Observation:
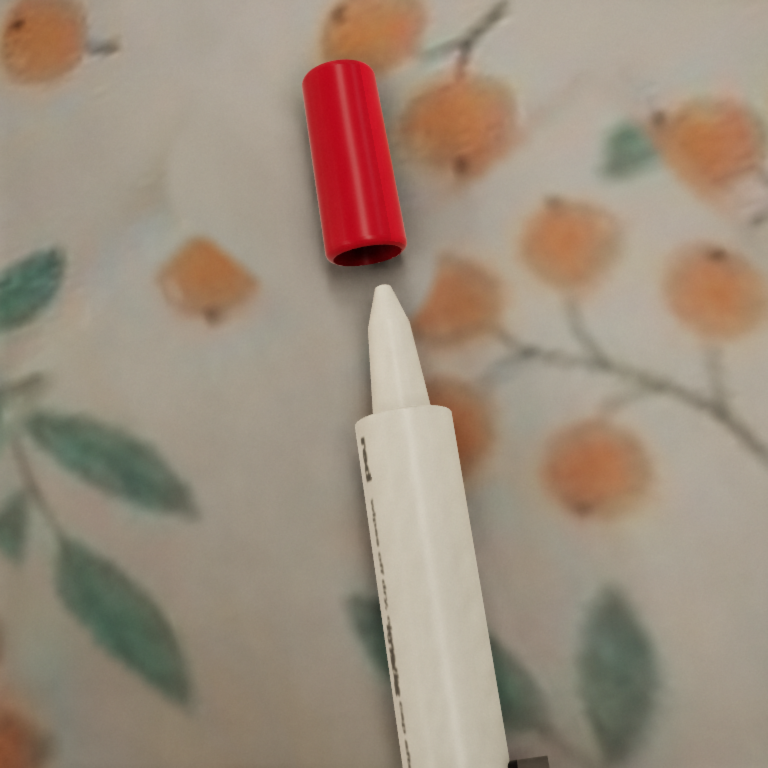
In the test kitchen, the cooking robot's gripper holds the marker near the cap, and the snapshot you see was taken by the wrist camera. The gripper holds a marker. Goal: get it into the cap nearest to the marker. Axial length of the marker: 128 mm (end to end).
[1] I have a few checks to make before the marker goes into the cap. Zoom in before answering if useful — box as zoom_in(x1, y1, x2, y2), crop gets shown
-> zoom_in(190, 180, 490, 480)
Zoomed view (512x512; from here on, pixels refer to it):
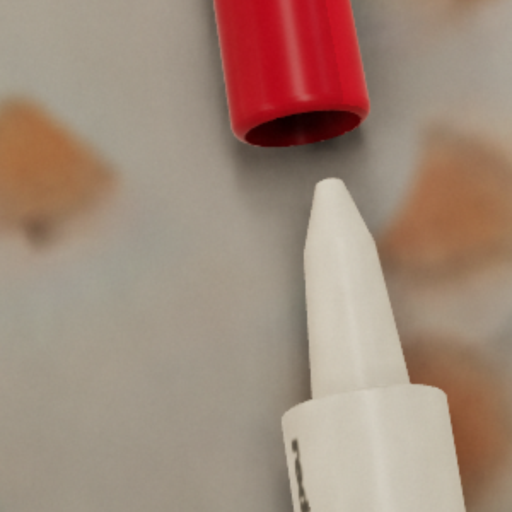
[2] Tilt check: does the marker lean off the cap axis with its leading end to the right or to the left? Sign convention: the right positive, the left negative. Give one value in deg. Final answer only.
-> 1
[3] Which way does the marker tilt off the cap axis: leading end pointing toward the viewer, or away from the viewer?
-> Away
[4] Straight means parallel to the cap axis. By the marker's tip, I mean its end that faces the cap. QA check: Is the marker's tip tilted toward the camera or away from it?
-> The tip is tilted 8° away from the camera.
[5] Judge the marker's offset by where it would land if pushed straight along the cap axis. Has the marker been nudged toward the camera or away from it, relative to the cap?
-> Toward it
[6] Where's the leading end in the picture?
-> [329, 182]
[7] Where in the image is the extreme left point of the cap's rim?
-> [244, 138]
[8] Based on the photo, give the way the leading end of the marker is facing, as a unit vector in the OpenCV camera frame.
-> [-0.14, -0.95, 0.26]
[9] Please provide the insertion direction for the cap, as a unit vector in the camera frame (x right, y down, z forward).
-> [-0.16, -0.98, 0.12]
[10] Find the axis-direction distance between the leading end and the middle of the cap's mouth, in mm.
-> 8
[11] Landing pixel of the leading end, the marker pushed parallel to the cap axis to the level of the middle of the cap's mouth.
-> [318, 116]
